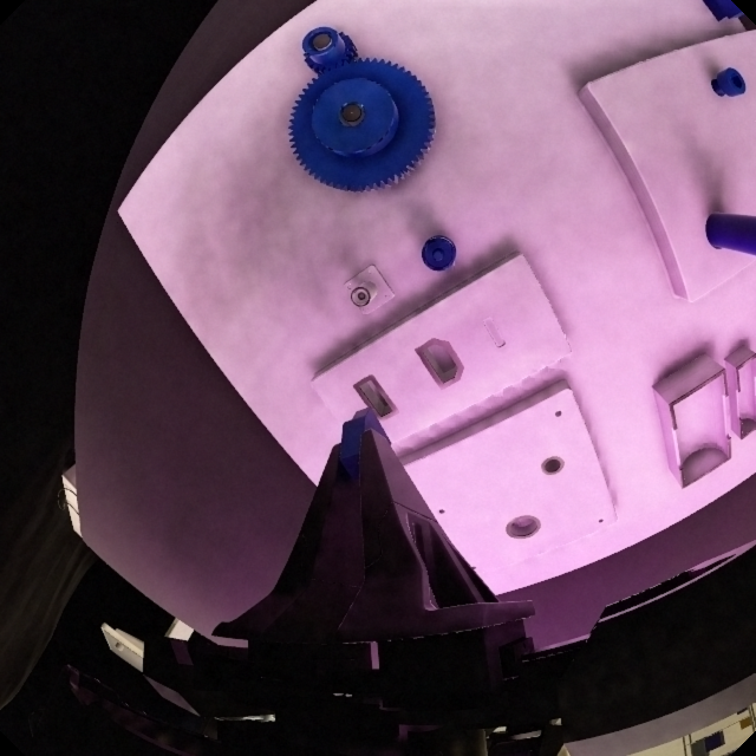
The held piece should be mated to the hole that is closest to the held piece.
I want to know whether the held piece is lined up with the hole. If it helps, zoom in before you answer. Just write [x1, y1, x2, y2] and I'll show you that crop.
[280, 300, 470, 490]
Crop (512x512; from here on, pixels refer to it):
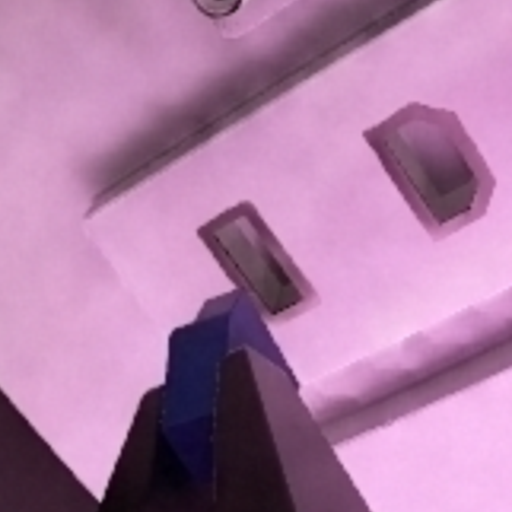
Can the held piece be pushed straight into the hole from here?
Not yet. Roll the held piece 7° anticlockwise, as seen from its rear end. Shift the held piece 4.0 mm to the left and 6.3 mm further from the camera. Then guide it straight in.
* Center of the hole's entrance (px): [258, 266]
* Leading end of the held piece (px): [253, 343]
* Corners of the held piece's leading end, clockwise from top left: [205, 299], [243, 285], [301, 386], [263, 398]
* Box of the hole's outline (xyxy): [211, 214, 305, 316]
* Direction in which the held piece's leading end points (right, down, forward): [0.20, -0.40, 0.89]
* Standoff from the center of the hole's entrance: 32.2 mm
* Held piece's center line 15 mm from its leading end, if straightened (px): [231, 402]
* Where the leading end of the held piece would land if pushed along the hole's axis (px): [291, 246]
